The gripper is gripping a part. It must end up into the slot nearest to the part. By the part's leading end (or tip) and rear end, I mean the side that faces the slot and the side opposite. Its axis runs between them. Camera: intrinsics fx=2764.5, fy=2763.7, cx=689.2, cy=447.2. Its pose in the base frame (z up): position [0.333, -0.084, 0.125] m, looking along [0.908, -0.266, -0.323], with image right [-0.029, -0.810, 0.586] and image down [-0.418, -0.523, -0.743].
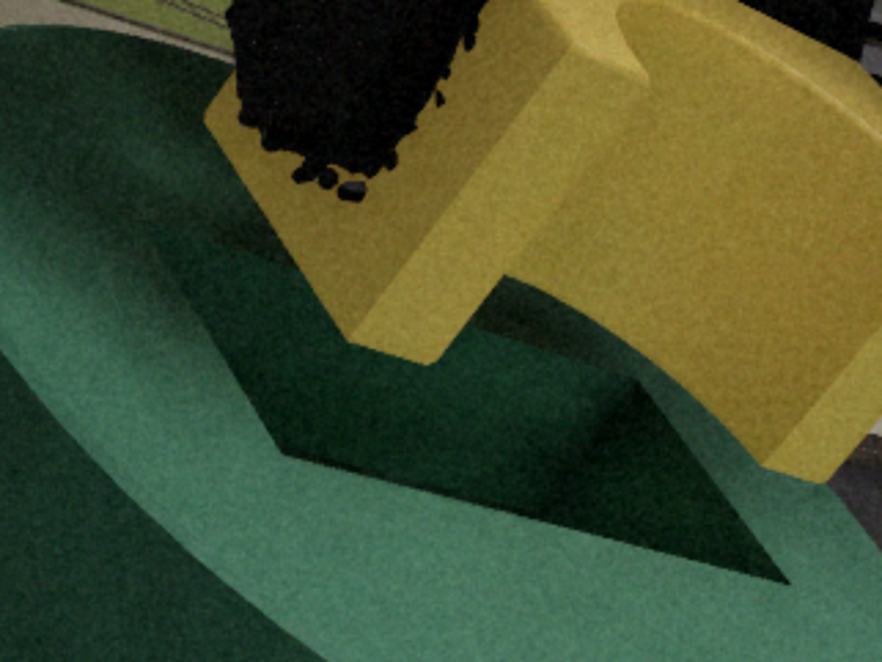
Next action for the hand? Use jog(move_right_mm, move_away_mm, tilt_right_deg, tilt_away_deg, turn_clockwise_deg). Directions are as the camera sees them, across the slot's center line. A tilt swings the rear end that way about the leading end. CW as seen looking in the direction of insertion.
jog(1.9, -0.9, -1, 0, 1)
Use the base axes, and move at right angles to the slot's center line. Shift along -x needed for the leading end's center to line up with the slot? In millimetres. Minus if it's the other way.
1.2
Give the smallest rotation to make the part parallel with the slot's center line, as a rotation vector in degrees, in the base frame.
[-1, 0, 0]
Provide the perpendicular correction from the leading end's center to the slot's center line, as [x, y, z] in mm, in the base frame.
[-1.2, -1.7, 0.0]
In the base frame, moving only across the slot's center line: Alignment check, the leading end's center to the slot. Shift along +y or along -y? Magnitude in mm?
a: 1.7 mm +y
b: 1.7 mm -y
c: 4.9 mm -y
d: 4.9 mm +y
b
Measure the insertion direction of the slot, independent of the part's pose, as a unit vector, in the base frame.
[0.00, 0.00, -1.00]
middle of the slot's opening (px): (483, 412)
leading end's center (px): (527, 316)
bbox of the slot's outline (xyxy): [138, 218, 792, 586]
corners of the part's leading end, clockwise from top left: (198, 121), (669, 293), (820, 489), (343, 345)
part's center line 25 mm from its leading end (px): (708, 85)
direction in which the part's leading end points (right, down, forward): [-0.60, 0.73, 0.32]
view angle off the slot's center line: 69.1°
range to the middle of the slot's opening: 23.4 cm
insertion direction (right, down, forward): [-0.59, 0.74, 0.32]
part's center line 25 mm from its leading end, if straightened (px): (703, 81)
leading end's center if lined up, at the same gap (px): (543, 332)
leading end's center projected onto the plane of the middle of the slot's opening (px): (467, 396)
